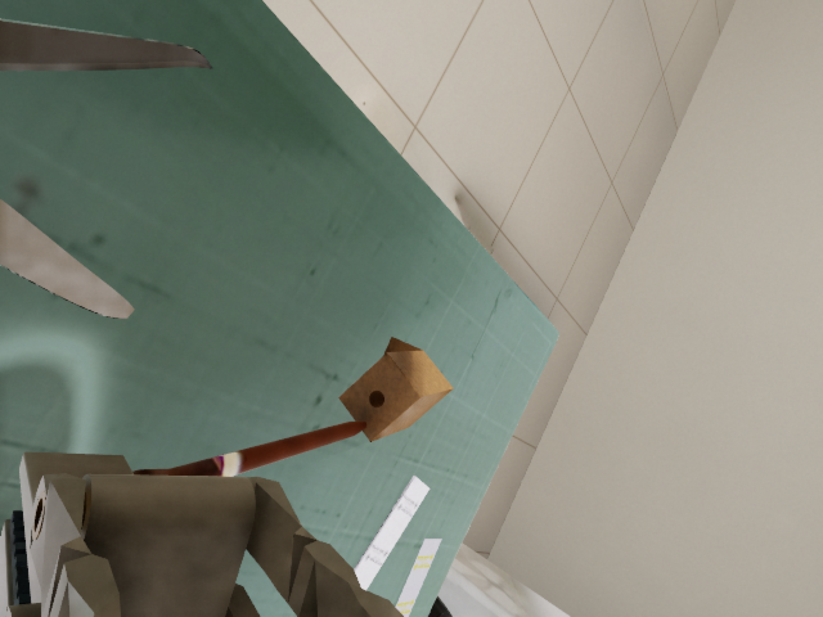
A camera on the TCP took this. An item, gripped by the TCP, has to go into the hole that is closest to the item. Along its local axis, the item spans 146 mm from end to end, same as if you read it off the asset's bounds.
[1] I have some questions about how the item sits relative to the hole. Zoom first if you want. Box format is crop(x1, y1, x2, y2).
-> crop(290, 330, 420, 460)
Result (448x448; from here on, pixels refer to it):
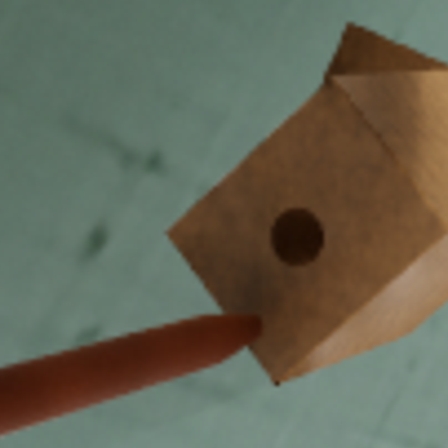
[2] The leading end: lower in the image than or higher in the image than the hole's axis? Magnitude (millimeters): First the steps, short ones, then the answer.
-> Leading end at (251, 327), hole at (297, 237)
Gap along the axis ≈ 1.2 mm
Pushed straight in, it lands at (255, 325)
Its miss has a component of 74.6 px toward the bottom of the picture
Scale that way ≈ 7.66 px/mm
Offset = 74.6 / 7.66 = 9.7 mm
Answer: Lower, 9.7 mm
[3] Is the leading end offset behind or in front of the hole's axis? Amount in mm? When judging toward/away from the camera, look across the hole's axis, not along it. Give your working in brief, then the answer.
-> Leading end at (251, 327), hole at (297, 237)
Gap along the axis ≈ 1.2 mm
Pushed straight in, it lands at (255, 325)
Its miss has a component of 61.9 px away from the viewer
Scale that way ≈ 6.8 px/mm
Offset = 61.9 / 6.8 = 9.1 mm
Answer: Behind, 9.1 mm
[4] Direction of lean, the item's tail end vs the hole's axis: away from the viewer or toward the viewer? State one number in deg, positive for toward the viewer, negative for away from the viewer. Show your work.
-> If it were straight, the item would be seen about 28° from end-on
It's seen about 27° from end-on
Its tail end leans 28 - 27 = 1° toward the viewer, so its leading end points away from the viewer
Answer: 1
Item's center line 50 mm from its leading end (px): (48, 391)
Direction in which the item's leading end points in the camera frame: [0.36, 0.05, 0.93]
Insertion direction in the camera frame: [0.37, 0.05, 0.93]
